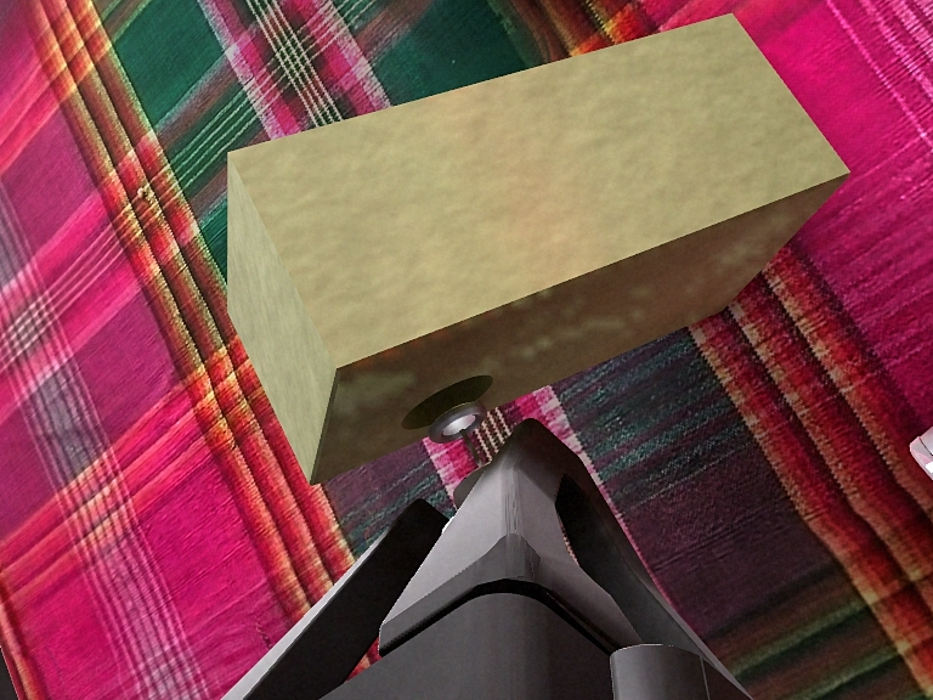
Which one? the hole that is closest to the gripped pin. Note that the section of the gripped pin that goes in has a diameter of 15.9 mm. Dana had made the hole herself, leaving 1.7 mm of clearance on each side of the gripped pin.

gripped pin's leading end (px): (453, 415)
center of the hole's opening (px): (447, 402)
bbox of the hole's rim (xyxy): [401, 375, 493, 429]
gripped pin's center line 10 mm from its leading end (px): (477, 458)
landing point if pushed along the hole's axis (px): (452, 412)
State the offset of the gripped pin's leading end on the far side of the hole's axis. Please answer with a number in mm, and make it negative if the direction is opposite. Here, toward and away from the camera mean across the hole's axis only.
8.1
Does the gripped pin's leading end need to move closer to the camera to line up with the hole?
yes
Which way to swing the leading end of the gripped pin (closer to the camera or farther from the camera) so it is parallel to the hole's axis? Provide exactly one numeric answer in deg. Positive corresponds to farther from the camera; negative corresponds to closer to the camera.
-6
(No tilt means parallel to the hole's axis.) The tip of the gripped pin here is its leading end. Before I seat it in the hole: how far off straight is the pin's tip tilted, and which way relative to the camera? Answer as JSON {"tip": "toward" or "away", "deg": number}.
{"tip": "away", "deg": 6}
